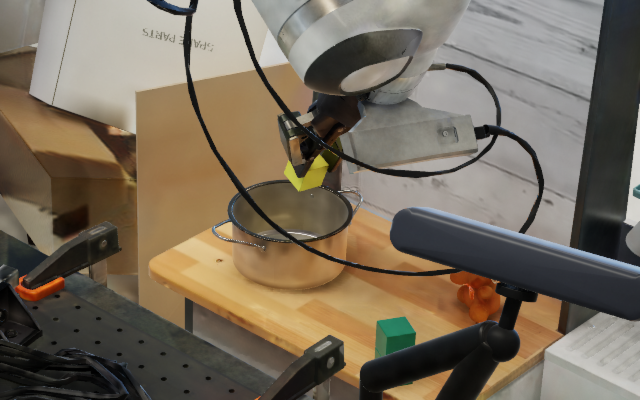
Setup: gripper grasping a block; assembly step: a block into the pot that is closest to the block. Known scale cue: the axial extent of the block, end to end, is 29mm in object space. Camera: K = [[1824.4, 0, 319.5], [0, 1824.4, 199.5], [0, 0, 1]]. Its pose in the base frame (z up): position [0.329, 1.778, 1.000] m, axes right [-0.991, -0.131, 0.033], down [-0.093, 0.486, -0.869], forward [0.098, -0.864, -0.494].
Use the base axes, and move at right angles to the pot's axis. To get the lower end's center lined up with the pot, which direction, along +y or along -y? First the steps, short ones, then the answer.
Move right ≈ -11.3 mm, along [-0.99, -0.13, 0.00]
Move to the far side ≈ -7.8 mm, along [0.13, -0.99, 0.00]
y: -11.3 × -0.13 + -7.8 × -0.99 = 9.2 mm
So: +y

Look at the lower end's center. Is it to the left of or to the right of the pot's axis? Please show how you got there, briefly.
Lower end at (302, 179), pot at (290, 209)
Gap along the axis ≈ 31.5 mm
Pushed straight in, it lands at (301, 206)
Its miss has a component of 10.9 px right
Scale that way ≈ 0.97 px/mm
Offset = 10.9 / 0.97 = 11.2 mm
So: Right

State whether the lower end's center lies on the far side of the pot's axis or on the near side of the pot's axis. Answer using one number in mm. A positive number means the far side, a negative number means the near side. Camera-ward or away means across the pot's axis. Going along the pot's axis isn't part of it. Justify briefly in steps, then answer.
Lower end at (302, 179), pot at (290, 209)
Gap along the axis ≈ 31.5 mm
Pushed straight in, it lands at (301, 206)
Its miss has a component of 3.8 px to the far side
Scale that way ≈ 0.48 px/mm
Offset = 3.8 / 0.48 = 7.9 mm
So: 7.9

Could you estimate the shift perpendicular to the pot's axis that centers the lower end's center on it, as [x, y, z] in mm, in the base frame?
[10.2, 9.2, 0.0]

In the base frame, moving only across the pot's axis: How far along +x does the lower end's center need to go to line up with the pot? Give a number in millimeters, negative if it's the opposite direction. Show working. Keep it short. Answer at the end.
Move right ≈ -11.3 mm, along [-0.99, -0.13, 0.00]
Move to the far side ≈ -7.8 mm, along [0.13, -0.99, 0.00]
x: -11.3 × -0.99 + -7.8 × 0.13 = 10.2 mm
So: 10.2

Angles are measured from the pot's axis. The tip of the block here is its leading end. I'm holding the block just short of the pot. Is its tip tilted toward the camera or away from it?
Away from the camera.

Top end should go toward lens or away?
away

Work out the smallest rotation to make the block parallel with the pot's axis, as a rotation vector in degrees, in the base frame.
[11, 16, 0]

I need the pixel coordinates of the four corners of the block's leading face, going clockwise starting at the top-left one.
(283, 173), (305, 167), (321, 185), (298, 192)

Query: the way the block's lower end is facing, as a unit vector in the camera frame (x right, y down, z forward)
[-0.27, 0.70, 0.66]

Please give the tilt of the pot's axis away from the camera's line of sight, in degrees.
60°
